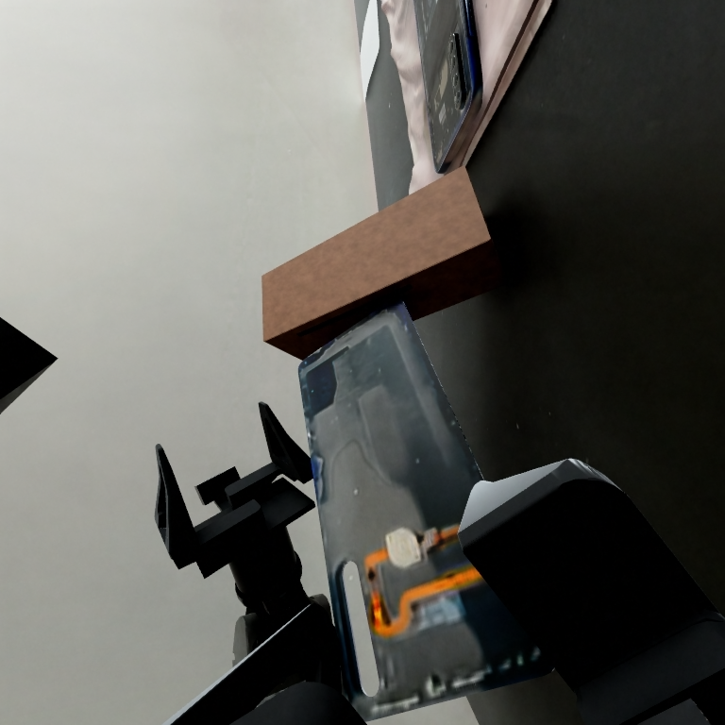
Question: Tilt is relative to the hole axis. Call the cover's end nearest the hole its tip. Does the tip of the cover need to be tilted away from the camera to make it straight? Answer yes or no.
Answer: no
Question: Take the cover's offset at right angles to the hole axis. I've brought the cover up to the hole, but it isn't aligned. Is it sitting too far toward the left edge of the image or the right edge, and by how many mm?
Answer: The left edge, 4 mm
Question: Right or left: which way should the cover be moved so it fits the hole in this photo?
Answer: right
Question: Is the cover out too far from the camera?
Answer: Yes
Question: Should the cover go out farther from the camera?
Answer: No
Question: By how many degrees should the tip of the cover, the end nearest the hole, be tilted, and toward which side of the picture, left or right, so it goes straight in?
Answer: 7° to the right
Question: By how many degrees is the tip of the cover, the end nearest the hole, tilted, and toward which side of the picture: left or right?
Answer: 7° to the left
